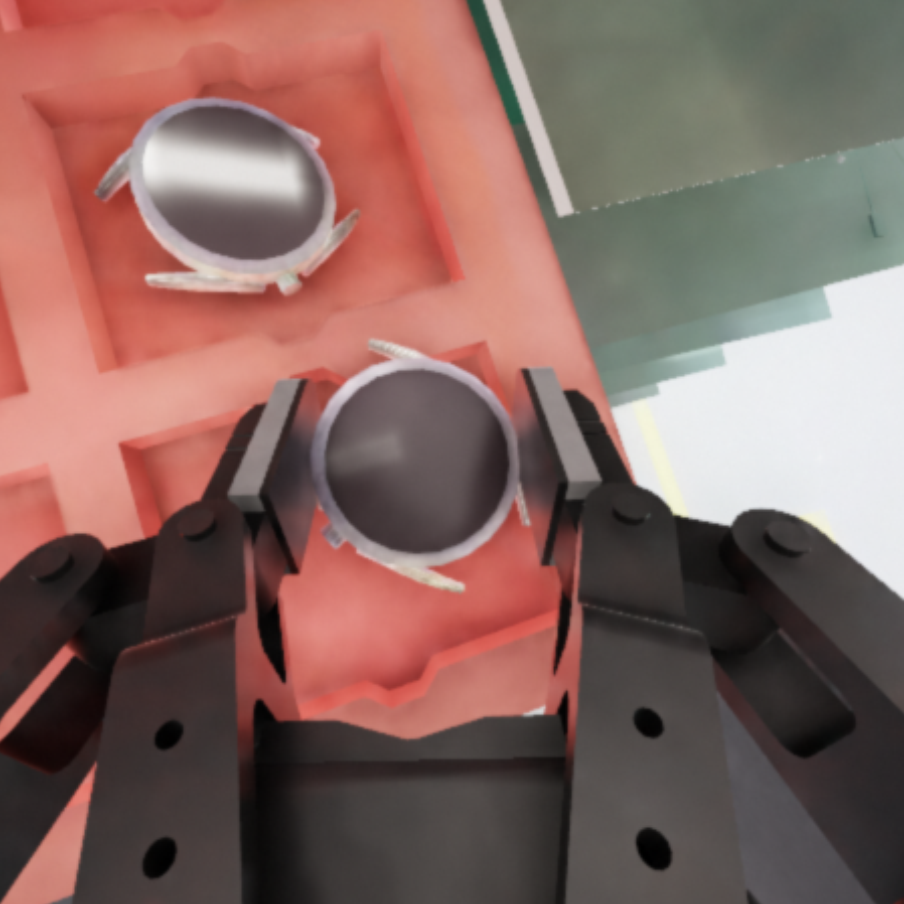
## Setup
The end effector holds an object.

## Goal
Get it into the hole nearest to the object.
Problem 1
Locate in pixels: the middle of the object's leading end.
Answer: (413, 464)
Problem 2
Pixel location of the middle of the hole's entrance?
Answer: (355, 532)
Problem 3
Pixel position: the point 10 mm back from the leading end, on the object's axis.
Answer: (419, 459)
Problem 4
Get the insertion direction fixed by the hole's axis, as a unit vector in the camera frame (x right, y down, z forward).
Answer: [-0.11, 0.10, 0.99]
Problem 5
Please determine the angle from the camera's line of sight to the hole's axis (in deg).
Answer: 3
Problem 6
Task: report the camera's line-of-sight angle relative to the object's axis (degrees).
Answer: 10
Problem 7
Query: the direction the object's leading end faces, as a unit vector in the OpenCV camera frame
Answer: [-0.14, 0.12, 0.98]
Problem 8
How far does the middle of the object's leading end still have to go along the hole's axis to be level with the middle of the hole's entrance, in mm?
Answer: Hard to tell from nearly end-on: about 0 to 9 mm. A look from the side would help.
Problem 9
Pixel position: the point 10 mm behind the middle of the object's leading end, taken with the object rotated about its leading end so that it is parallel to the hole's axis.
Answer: (417, 460)
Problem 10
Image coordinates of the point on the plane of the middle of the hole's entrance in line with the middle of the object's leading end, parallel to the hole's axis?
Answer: (412, 466)
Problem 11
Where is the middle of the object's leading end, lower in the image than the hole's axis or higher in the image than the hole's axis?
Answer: Higher
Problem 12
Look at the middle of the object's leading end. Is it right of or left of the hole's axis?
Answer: Right
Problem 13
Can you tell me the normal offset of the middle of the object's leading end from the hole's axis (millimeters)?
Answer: 21
